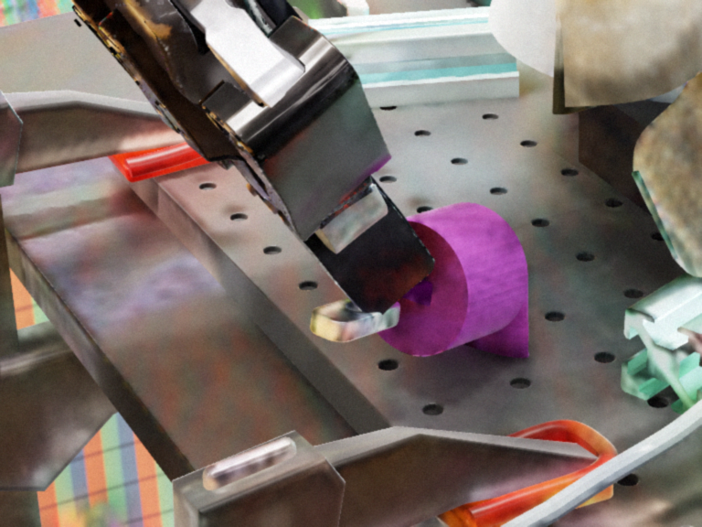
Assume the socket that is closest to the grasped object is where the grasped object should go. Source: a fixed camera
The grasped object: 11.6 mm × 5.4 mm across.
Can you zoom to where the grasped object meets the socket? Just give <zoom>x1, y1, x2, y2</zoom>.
<zoom>280, 200, 480, 400</zoom>
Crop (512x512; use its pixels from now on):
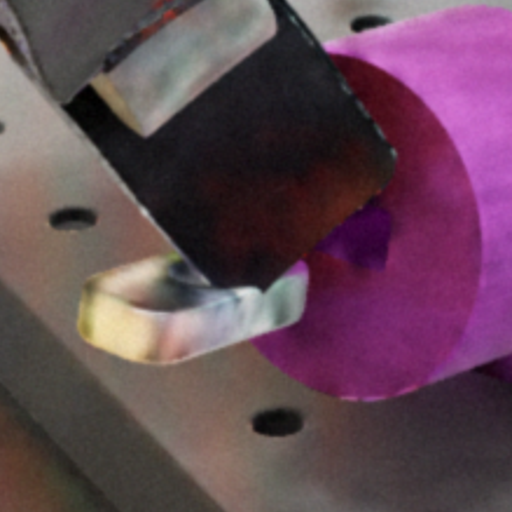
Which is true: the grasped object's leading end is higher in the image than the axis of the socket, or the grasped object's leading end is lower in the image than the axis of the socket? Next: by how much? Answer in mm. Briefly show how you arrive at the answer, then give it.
Leading end at (275, 273), socket at (337, 226)
Gap along the axis ≈ 10.6 mm
Pushed straight in, it lands at (339, 252)
Its miss has a component of 25.4 px down in the image
Scale that way ≈ 10.09 px/mm
Offset = 25.4 / 10.09 = 2.5 mm
=> Lower, 2.5 mm
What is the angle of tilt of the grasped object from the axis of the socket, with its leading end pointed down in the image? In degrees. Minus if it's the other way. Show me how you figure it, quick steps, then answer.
Leading end at (275, 273)
20 mm back along its center line: (147, 314)
If it were straight, that would be at (149, 315)
The difference has a component of 1.5 px up in the image
At about 10.57 px/mm, that's 1.5 / 10.57 = 0.1 mm
Its rear end leans asin(0.1 / 20) = 0° that way
=> 0
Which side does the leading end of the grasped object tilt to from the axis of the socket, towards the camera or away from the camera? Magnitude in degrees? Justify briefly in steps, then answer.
Leading end at (275, 273)
20 mm back along its center line: (147, 314)
If it were straight, that would be at (149, 315)
The difference has a component of 1.0 px away from the camera
At about 7.98 px/mm, that's 1.0 / 7.98 = 0.1 mm
Its rear end leans asin(0.1 / 20) = 0° that way
=> 0°
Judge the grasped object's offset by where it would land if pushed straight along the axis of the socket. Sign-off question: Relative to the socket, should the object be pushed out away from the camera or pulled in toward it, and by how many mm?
In toward the camera, 0.8 mm
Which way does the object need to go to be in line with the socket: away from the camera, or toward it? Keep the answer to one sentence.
It needs to go toward the camera.
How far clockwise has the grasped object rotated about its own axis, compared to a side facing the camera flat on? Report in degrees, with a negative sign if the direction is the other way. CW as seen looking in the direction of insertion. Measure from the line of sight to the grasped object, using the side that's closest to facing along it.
32
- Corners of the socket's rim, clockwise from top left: (290, 178), (392, 212), (385, 274), (283, 239)
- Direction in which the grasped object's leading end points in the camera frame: [0.62, -0.18, 0.76]
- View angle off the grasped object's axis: 40°
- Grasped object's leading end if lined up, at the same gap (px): (273, 246)
